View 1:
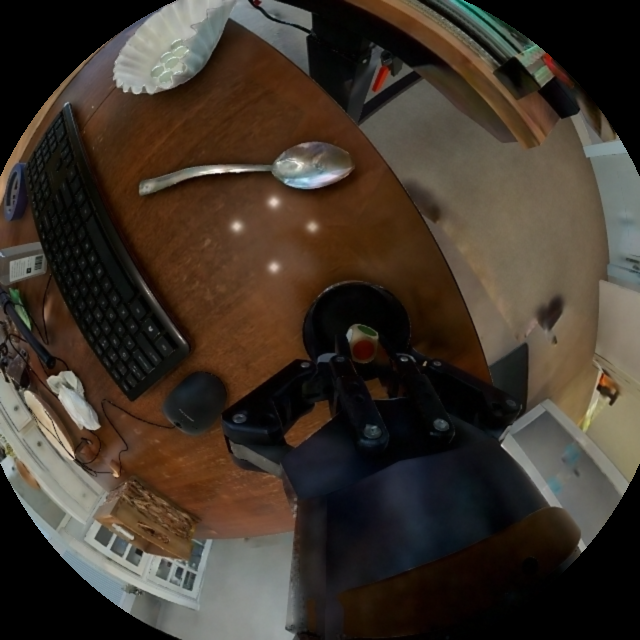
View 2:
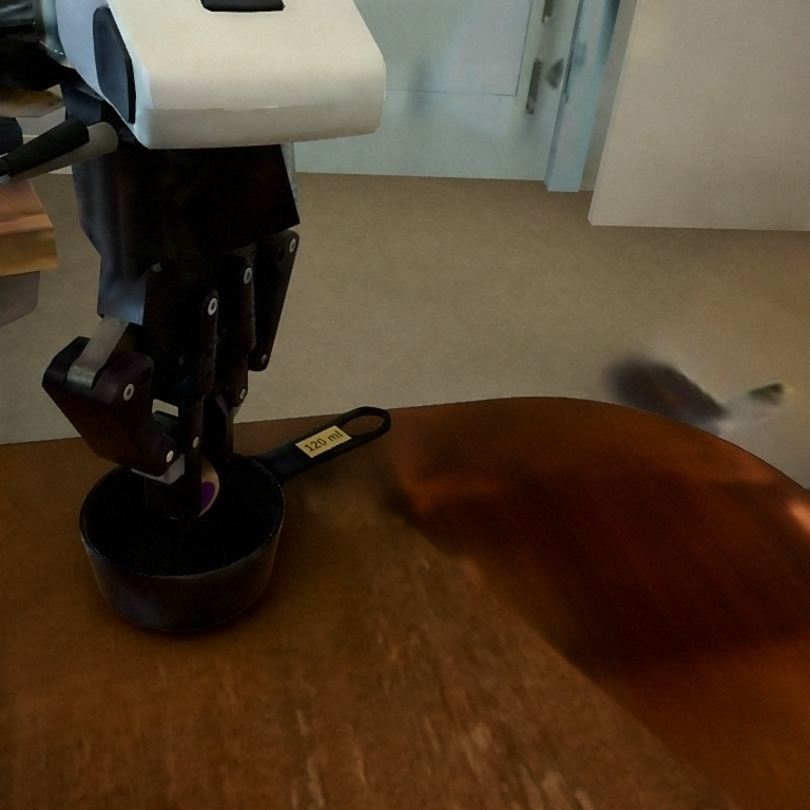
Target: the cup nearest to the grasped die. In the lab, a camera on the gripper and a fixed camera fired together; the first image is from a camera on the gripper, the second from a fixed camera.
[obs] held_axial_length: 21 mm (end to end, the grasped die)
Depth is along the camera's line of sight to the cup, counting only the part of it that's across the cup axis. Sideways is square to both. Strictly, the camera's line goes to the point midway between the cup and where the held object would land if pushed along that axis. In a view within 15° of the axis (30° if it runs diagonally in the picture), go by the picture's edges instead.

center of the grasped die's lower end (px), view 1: [359, 337]
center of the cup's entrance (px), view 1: [358, 335]
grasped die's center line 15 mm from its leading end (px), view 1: [362, 345]
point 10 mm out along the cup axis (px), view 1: [360, 341]
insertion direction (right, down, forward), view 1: [0.00, -0.32, 0.95]
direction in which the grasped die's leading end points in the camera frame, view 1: [0.01, -0.34, 0.94]
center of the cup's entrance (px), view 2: [183, 507]
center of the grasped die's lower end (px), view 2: [184, 504]
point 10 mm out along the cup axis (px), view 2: [182, 489]
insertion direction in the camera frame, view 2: [-0.10, 0.80, 0.59]
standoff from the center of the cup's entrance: 2 mm
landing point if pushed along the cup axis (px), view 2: [184, 507]
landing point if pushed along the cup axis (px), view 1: [358, 336]
